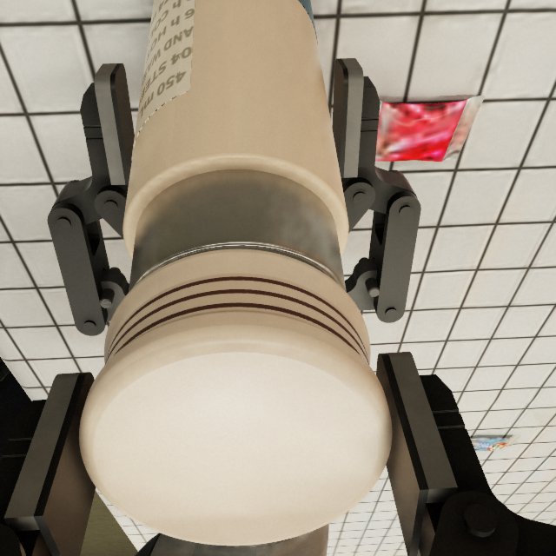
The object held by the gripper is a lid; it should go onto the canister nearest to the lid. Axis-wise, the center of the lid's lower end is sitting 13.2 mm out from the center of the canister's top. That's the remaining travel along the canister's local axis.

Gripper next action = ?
Swing the lid's rear end 18.7° to the far side, pivoting on its leading end. Then guide it straight on.

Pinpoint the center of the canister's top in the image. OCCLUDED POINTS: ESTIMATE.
(238, 314)

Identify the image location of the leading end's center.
(239, 360)

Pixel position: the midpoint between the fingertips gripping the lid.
(238, 392)

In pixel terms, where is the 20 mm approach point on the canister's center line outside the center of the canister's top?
(240, 383)

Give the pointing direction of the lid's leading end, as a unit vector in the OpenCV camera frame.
[-0.05, -0.55, 0.83]

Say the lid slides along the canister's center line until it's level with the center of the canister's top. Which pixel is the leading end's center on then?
(238, 315)
